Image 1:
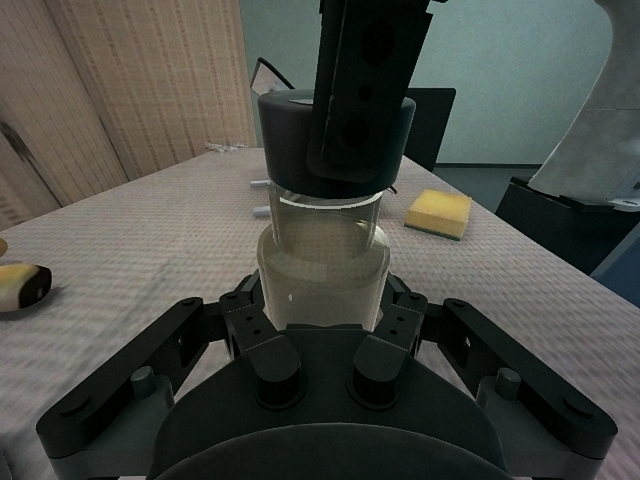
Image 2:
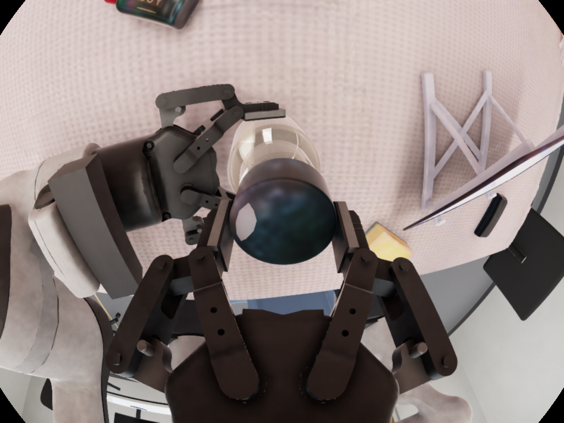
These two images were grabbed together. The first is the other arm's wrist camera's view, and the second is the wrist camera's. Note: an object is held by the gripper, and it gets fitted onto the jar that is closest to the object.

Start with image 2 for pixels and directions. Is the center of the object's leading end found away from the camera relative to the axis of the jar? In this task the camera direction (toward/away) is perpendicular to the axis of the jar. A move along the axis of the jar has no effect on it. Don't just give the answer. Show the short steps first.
Image 2: leading end at [283, 201], jar at [280, 191]
Image 1: leading end at [331, 168], jar at [324, 185]
Let g be the gap along the axis, d the offset away from image 2's camera, and s the offset to the right in image 2
s ≈ 0.1 mm
In image 2 it looks 6.8 mm out along the axis: 0.49 g + 0.87 d = 6.8
In image 1 it looks 8.2 mm out along the axis: 0.95 g + 0.08 d + 0.3 s = 8.2
Solving: g = 8.3 mm, d = 3.1 mm
Answer: yes

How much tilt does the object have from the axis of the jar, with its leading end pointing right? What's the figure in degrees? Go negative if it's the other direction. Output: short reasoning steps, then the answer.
Leading end at [283, 201]
20 mm back along its center line: [283, 219]
If it were straight, that would be at [288, 219]
The difference has a component of 4.9 px left
At about 1.75 px/mm, that's 4.9 / 1.75 = 2.8 mm
Its tail end leans asin(2.8 / 20) = 8° that way, so its leading end points right
Answer: 8
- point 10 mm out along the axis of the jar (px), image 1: [325, 164]
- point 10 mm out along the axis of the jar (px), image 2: [282, 198]
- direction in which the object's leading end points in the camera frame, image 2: [0.01, -0.56, 0.83]
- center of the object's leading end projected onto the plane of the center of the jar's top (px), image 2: [281, 195]
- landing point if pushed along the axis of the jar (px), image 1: [331, 185]
